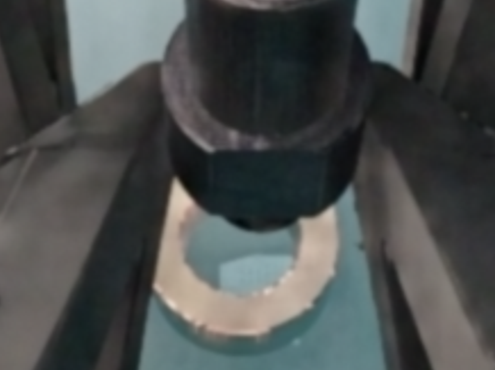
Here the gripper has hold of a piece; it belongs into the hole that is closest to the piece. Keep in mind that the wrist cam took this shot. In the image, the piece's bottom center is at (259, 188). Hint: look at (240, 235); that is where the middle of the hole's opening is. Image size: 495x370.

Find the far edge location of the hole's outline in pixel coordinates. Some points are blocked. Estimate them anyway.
(240, 178)
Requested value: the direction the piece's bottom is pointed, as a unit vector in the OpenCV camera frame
[0.02, 0.57, 0.82]
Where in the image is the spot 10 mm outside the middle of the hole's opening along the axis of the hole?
(239, 205)
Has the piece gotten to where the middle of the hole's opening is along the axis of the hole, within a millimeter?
no
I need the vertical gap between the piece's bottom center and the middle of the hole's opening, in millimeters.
20
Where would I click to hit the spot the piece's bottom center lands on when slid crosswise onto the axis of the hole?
(239, 170)
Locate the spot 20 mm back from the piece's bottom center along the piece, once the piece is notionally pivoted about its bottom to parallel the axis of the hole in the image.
(260, 108)
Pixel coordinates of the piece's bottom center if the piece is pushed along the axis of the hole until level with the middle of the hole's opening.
(258, 251)
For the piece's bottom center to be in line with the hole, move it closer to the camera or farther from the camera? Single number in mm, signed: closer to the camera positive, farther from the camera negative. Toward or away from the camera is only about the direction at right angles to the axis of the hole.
-2
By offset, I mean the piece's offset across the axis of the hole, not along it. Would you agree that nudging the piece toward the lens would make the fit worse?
Yes
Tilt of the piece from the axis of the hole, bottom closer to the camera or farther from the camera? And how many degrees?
2 degrees closer
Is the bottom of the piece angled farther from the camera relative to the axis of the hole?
no
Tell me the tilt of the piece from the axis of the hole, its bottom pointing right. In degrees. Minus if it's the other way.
-1
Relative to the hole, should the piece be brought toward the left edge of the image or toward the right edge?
It should be brought toward the left edge.
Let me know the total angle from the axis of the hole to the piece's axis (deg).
3
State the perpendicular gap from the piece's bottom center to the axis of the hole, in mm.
3
